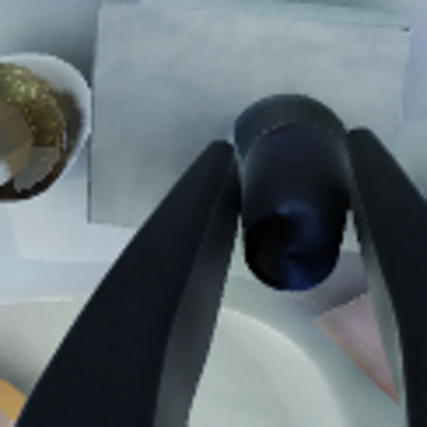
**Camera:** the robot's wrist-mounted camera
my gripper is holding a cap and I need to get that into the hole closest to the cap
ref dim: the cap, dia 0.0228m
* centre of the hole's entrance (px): (288, 155)
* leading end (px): (297, 172)
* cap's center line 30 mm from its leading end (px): (292, 238)
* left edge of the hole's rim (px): (224, 150)
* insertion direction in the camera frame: [0.02, -0.16, 0.99]
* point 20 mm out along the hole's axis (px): (285, 183)
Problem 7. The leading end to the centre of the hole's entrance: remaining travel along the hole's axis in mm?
Hard to tell at this size: about 0 to 19 mm. A closer look would settle it.
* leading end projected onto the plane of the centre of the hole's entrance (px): (298, 165)
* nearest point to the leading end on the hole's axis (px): (287, 163)
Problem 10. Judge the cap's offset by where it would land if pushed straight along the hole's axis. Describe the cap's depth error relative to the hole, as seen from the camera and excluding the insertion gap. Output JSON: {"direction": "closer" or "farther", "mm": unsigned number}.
{"direction": "farther", "mm": 1.9}
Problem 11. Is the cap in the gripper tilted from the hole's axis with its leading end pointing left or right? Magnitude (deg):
0 degrees
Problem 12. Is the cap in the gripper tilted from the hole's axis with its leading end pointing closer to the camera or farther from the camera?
closer
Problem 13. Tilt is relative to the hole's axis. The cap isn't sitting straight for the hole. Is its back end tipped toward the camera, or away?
Away
